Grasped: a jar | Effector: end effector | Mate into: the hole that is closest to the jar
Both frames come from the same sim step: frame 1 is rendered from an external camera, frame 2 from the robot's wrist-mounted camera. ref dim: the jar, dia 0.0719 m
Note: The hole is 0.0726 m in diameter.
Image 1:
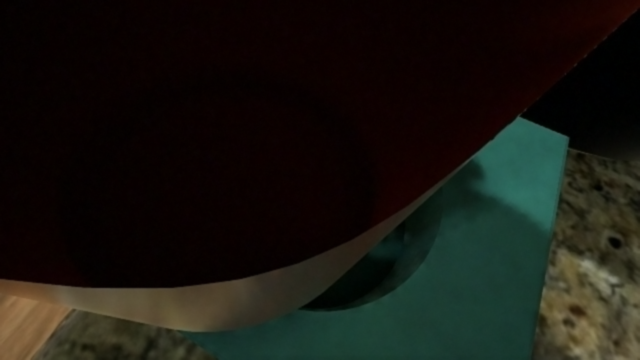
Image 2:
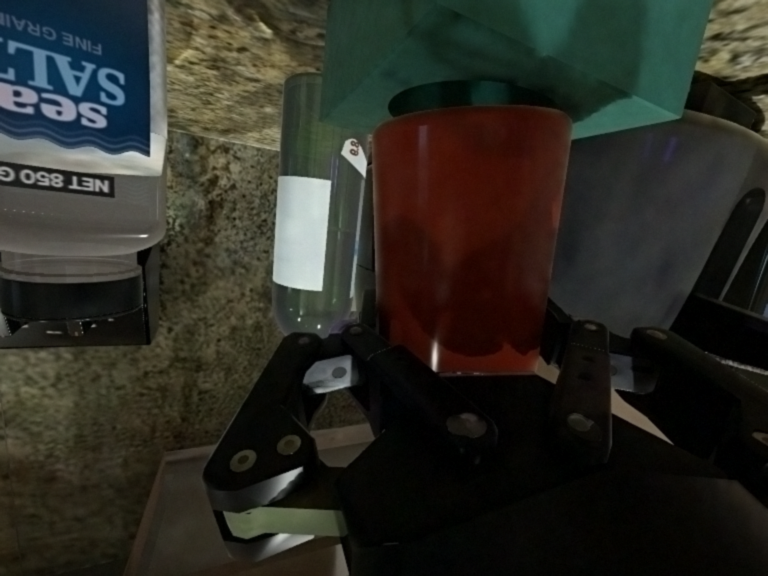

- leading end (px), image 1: (237, 175)
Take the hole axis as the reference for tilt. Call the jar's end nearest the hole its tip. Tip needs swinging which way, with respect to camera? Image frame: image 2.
Away from the camera.
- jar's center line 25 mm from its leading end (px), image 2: (462, 191)
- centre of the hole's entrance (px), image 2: (469, 117)
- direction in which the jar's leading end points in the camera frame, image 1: [-0.18, 0.52, 0.84]
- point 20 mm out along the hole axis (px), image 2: (462, 164)
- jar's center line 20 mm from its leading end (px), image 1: (230, 122)
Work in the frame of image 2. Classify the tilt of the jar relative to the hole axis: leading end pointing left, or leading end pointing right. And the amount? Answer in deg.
left, 6 degrees
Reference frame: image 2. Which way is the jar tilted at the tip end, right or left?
Left
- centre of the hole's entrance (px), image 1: (322, 177)
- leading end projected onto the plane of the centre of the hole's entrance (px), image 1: (244, 188)
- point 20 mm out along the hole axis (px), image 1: (326, 141)
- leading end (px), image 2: (466, 122)
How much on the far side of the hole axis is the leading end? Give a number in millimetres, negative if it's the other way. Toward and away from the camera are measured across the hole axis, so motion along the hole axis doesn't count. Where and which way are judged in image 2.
-22.9
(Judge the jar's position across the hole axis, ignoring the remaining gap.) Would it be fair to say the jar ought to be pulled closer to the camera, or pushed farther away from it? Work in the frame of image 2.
pushed
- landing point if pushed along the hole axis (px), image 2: (470, 96)
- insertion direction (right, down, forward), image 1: [-0.04, 0.41, 0.91]
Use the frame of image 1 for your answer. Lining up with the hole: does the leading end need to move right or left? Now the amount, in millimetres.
right, 22.9 mm
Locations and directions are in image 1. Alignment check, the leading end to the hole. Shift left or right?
right
